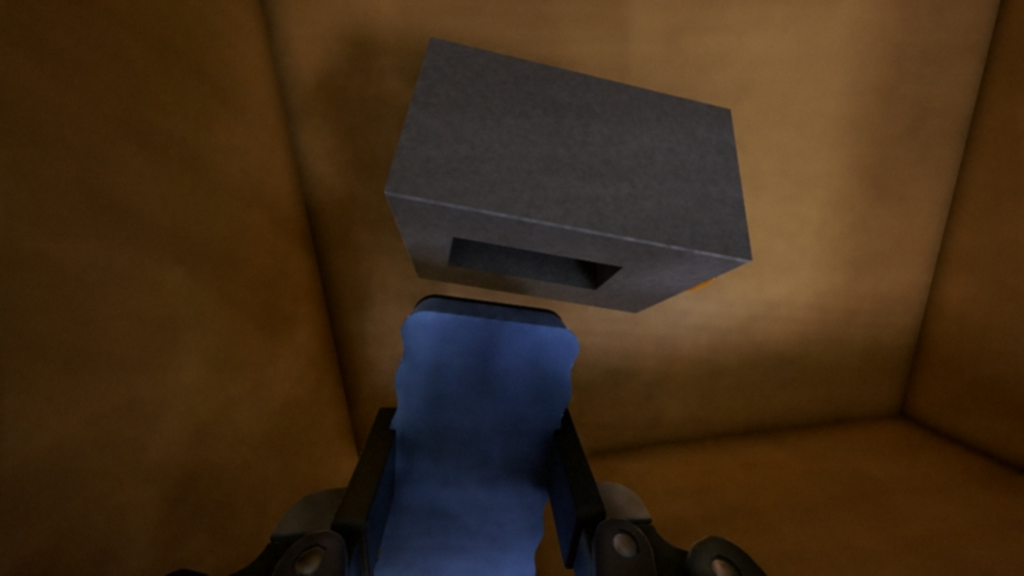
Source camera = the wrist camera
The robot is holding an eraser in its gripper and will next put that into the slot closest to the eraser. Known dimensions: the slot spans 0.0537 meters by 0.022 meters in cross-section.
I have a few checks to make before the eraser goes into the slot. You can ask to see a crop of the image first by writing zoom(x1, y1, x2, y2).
zoom(140, 56, 660, 576)
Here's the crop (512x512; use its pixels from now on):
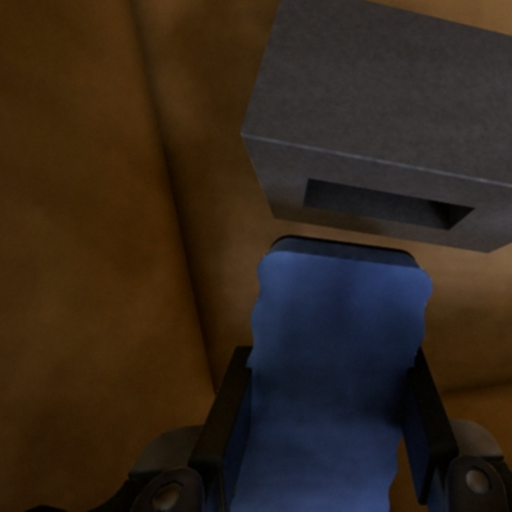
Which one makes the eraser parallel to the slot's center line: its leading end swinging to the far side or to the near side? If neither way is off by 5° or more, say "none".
far side
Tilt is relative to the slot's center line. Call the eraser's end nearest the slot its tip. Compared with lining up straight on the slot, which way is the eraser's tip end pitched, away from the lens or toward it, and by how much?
Toward the lens, 28°
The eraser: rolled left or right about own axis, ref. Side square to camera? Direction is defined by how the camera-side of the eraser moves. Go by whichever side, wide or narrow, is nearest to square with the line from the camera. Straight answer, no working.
right
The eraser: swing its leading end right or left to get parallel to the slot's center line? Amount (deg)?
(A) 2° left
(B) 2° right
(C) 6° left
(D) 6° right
A
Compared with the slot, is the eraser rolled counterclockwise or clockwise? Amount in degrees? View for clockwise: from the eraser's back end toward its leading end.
clockwise, 1°
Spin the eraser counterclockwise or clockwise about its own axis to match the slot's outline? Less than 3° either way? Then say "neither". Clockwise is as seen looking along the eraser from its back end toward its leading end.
neither
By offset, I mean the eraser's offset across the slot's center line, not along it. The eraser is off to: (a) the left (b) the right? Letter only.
a
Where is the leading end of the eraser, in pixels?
(349, 248)
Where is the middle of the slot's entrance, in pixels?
(383, 207)
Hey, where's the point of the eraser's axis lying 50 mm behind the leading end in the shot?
(327, 389)
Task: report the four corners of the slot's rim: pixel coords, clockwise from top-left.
(299, 176), (477, 208), (448, 230), (302, 205)
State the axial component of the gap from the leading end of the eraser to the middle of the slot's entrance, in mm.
14.8 mm
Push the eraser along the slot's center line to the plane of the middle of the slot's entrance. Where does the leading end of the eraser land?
(355, 206)
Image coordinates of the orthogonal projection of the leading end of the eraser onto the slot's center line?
(378, 250)
